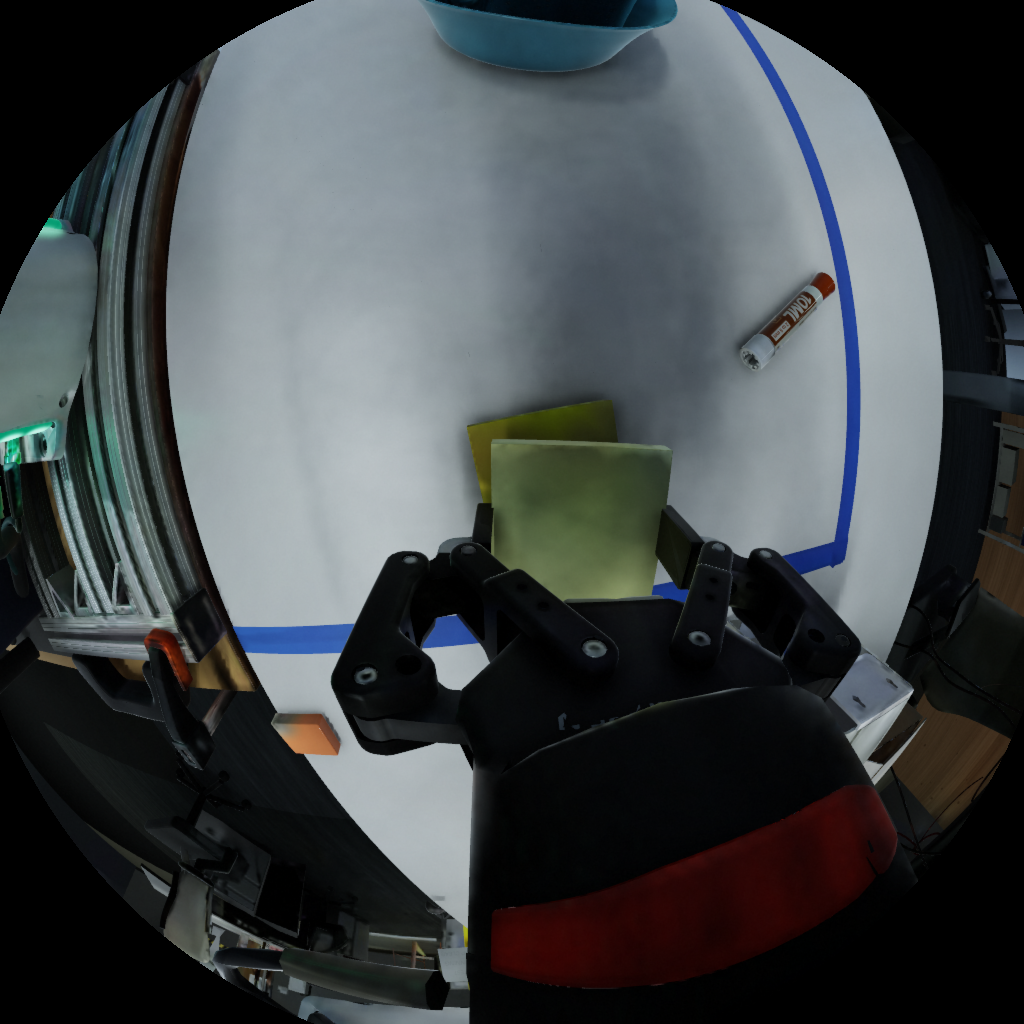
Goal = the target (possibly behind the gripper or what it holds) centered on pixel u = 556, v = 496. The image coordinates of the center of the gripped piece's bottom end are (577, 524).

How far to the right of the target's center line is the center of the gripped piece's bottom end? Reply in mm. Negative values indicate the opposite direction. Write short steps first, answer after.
Leading end at (577, 524), target at (556, 496)
Gap along the axis ≈ 31.4 mm
Pushed straight on, it lands at (562, 505)
Its miss has a component of 5.9 px right
Scale that way ≈ 1.84 px/mm
Offset = 5.9 / 1.84 = 3.2 mm
So: +3.2

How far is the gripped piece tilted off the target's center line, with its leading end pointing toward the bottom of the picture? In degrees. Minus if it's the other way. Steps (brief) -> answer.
Leading end at (577, 524)
10 mm back along its center line: (581, 533)
If it were straight, that would be at (583, 531)
The difference has a component of 1.1 px toward the bottom of the picture
At about 2.2 px/mm, that's 1.1 / 2.2 = 0.5 mm
Its rear end leans asin(0.5 / 10) = 3° that way, so its leading end points toward the top of the picture
So: -3

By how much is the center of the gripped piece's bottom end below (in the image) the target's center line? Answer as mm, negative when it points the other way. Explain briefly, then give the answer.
Leading end at (577, 524), target at (556, 496)
Gap along the axis ≈ 31.4 mm
Pushed straight on, it lands at (562, 505)
Its miss has a component of 9.2 px toward the bottom of the picture
Scale that way ≈ 1.83 px/mm
Offset = 9.2 / 1.83 = 5.0 mm
So: +5.0

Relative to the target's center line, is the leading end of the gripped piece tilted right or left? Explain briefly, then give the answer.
Leading end at (577, 524)
10 mm back along its center line: (581, 533)
If it were straight, that would be at (583, 531)
The difference has a component of 2.1 px left
At about 2.22 px/mm, that's 2.1 / 2.22 = 0.9 mm
Its rear end leans asin(0.9 / 10) = 5° that way, so its leading end points right
So: right

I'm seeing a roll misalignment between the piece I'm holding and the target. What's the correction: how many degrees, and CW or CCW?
12° CCW
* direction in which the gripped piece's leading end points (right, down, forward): [-0.01, -0.34, 0.94]
